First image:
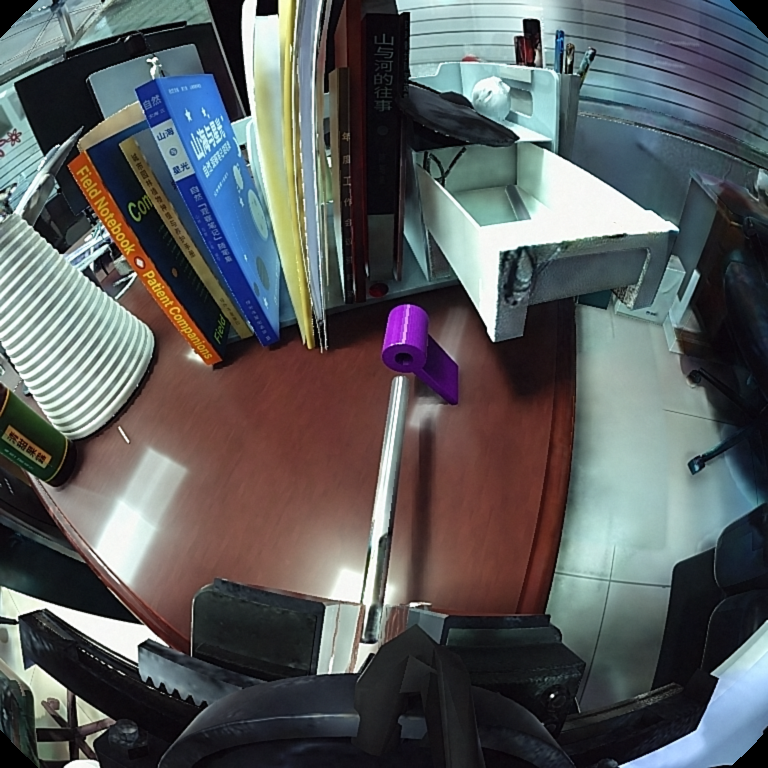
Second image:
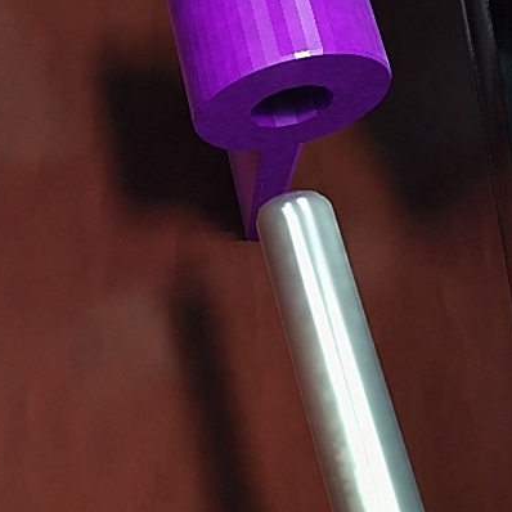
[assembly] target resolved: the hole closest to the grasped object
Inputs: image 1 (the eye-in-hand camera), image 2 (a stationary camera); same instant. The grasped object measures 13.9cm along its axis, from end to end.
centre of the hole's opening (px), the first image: (403,359)
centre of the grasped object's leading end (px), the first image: (401,379)
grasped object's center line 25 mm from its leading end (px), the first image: (396,415)
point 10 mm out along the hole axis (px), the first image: (402,372)
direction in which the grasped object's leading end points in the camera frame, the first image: [0.12, -0.78, 0.62]
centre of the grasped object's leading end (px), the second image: (288,198)
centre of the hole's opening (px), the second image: (291,107)
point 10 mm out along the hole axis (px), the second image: (309,174)
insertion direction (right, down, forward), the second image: [-0.14, -0.92, 0.36]
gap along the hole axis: 11.7 mm
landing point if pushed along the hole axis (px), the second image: (268,120)
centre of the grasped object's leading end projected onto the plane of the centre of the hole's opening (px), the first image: (403,363)
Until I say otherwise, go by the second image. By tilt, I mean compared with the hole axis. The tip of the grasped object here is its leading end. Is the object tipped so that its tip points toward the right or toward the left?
Its tip points toward the left.
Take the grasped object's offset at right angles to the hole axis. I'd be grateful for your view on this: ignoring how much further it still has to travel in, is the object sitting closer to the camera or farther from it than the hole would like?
farther
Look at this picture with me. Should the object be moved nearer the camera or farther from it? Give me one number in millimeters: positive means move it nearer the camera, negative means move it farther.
+2.3 mm
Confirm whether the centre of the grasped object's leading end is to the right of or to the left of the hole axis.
left
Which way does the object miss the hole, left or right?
left
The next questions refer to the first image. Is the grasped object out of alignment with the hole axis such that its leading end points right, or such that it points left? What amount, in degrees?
0 degrees
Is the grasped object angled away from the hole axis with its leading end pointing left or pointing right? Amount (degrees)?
0 degrees
